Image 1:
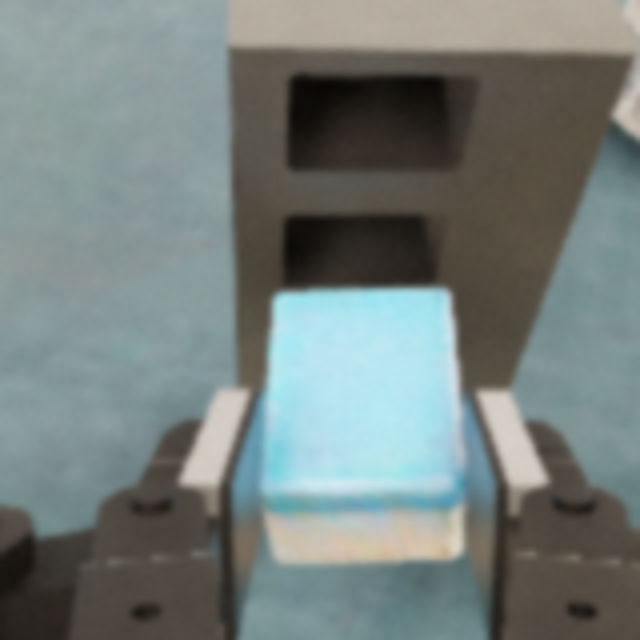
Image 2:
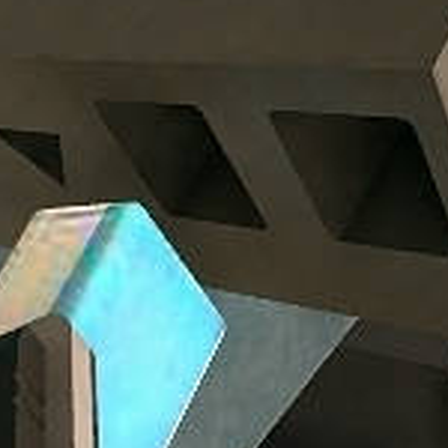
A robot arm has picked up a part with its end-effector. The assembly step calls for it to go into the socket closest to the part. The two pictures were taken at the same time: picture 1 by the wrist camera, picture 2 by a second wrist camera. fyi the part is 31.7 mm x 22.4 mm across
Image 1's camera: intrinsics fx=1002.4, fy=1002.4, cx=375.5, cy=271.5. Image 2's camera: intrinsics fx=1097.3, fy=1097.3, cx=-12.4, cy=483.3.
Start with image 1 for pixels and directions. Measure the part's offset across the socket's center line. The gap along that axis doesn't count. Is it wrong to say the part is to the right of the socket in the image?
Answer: Yes

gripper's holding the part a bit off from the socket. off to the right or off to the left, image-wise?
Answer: to the left

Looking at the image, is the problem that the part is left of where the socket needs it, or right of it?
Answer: It's left of it.

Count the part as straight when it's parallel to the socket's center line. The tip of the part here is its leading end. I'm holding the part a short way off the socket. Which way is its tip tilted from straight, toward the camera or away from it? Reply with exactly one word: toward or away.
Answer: away

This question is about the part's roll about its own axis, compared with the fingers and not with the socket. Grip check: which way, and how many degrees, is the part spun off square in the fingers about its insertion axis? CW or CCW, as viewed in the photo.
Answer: CCW 3°

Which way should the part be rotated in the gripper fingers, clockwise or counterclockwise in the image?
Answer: Clockwise

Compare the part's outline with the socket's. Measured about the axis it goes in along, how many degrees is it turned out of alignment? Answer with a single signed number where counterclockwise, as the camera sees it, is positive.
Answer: +7 degrees

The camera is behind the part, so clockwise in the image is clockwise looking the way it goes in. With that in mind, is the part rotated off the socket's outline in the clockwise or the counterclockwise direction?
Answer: It's rotated off in the counterclockwise direction.

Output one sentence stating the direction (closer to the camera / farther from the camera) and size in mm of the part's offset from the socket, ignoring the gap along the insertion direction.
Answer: The part is 4.3 mm closer to the camera.

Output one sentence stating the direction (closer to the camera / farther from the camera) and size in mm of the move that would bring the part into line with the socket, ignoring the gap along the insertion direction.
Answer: Move it 4.3 mm farther from the camera.

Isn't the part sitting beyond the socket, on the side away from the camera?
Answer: No

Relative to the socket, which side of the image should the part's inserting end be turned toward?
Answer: Left

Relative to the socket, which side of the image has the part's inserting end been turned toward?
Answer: Right

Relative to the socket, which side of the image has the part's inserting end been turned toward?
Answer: Right
